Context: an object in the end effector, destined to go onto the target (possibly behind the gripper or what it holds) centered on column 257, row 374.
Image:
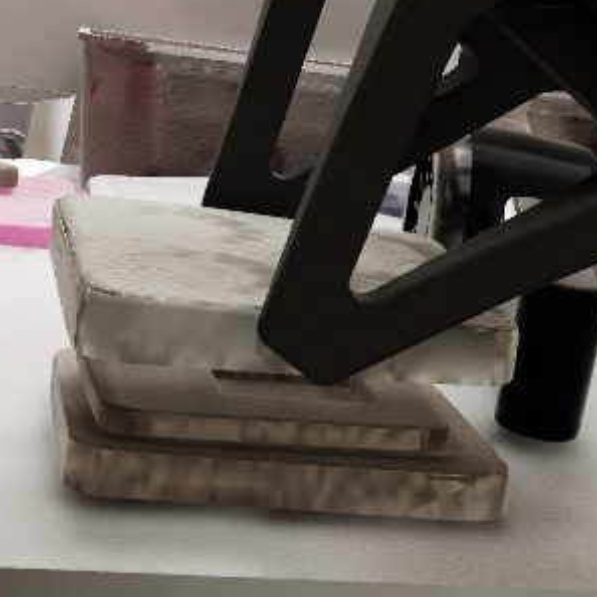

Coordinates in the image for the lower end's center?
(281, 308)

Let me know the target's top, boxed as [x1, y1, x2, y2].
[80, 326, 461, 429]

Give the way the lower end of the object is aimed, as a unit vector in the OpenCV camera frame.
[-0.15, 0.96, 0.25]

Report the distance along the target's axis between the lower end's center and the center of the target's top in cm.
1.83 cm

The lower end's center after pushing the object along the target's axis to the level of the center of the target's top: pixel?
(270, 407)

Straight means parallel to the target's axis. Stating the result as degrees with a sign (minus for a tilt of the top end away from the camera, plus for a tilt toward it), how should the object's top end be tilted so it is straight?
-4°

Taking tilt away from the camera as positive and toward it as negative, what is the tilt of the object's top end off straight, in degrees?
-4°

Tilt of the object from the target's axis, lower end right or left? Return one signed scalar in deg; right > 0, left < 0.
0

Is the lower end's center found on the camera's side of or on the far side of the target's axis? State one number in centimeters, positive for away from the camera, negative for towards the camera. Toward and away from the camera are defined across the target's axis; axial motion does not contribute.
-2.59

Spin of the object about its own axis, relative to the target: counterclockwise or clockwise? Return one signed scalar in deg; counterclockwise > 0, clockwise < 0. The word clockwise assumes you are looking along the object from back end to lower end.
4

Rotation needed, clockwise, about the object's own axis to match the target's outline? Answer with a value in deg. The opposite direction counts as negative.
4
